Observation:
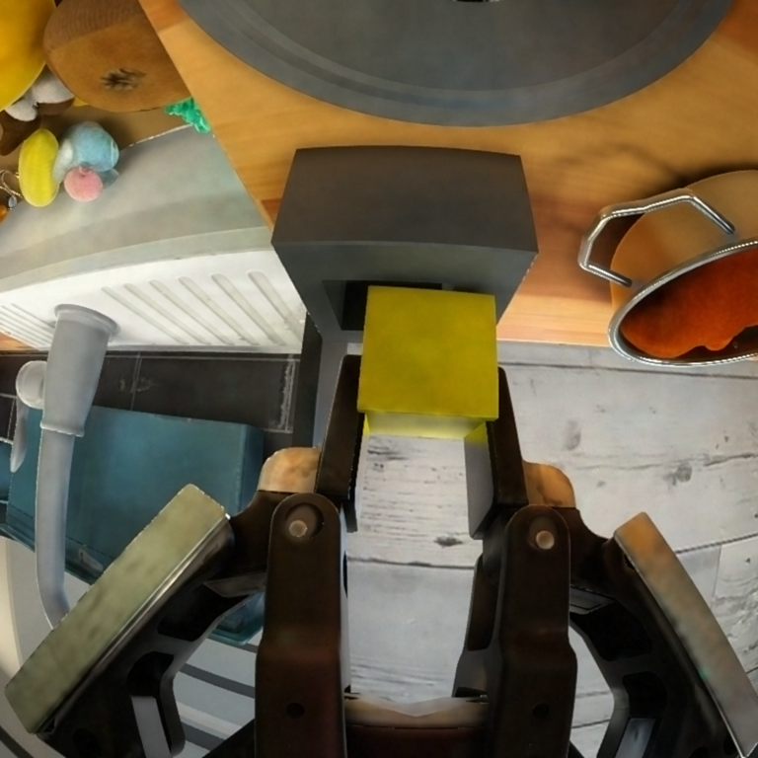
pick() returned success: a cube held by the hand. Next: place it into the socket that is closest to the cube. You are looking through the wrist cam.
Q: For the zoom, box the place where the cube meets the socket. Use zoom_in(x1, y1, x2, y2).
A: zoom_in(240, 200, 580, 540)
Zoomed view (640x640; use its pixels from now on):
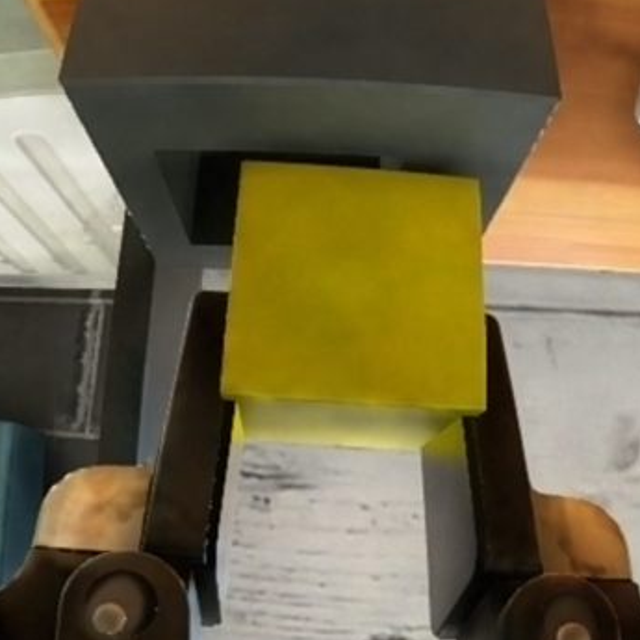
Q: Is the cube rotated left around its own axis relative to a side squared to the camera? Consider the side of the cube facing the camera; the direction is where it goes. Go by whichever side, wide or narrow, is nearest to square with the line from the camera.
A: no
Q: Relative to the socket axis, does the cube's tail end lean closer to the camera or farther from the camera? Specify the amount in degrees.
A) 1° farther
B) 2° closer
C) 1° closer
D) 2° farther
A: B
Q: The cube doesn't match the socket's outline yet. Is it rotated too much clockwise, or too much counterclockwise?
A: It's rotated too much clockwise.
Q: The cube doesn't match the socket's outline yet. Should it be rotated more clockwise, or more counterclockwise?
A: It should be rotated more counterclockwise.
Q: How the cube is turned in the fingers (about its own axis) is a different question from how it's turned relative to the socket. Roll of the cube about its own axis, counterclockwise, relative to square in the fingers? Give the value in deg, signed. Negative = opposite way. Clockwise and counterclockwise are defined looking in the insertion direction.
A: 0
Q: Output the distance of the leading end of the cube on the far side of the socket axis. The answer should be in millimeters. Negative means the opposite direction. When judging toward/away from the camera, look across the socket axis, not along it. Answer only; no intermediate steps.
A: -3
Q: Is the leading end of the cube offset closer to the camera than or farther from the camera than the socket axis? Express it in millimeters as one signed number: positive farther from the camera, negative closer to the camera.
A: -3
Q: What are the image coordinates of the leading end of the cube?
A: (350, 222)
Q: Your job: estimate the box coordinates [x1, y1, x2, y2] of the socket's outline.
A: [152, 149, 403, 253]
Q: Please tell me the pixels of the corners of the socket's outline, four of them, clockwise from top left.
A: (152, 149), (403, 157), (379, 253), (190, 244)
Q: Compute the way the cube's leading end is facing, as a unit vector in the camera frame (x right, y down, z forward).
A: [0.07, -0.95, 0.29]
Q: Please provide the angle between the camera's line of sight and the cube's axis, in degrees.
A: 64
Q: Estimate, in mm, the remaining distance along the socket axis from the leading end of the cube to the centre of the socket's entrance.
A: 3 mm
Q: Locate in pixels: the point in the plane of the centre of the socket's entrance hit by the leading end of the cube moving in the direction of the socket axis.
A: (350, 200)
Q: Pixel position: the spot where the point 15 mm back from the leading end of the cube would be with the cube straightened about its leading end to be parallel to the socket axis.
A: (346, 327)
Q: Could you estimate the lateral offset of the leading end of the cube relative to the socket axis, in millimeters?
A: 10
